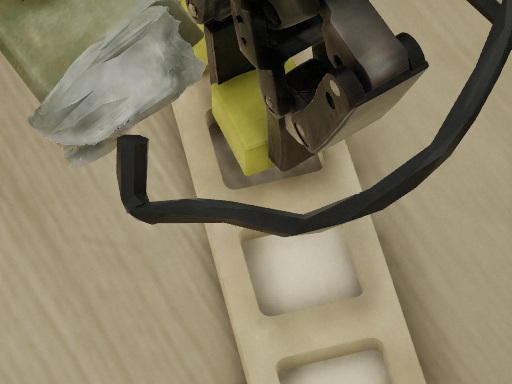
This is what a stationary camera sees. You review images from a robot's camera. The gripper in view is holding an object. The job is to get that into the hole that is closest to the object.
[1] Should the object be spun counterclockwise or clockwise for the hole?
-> Clockwise
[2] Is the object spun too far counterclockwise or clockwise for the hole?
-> Counterclockwise
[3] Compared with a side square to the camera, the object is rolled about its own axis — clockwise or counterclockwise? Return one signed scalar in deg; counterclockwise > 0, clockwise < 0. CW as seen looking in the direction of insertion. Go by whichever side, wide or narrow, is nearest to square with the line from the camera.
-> 24.2
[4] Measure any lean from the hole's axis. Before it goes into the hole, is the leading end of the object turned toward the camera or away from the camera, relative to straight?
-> toward
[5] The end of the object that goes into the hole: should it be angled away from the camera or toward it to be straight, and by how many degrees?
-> Away from the camera, 2.6°
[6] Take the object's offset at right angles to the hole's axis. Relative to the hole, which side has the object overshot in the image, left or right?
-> Right
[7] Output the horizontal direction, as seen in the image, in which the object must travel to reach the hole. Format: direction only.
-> left
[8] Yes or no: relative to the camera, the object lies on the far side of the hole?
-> Yes
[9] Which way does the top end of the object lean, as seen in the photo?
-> Right
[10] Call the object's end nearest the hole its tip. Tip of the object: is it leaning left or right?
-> Left.
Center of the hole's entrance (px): [264, 138]
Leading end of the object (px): [268, 131]
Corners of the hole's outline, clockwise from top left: [202, 109], [301, 87], [327, 168], [226, 191]
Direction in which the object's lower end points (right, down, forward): [0.00, 0.57, 0.82]
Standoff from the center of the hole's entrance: 0.003 m
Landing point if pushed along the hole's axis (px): [269, 136]
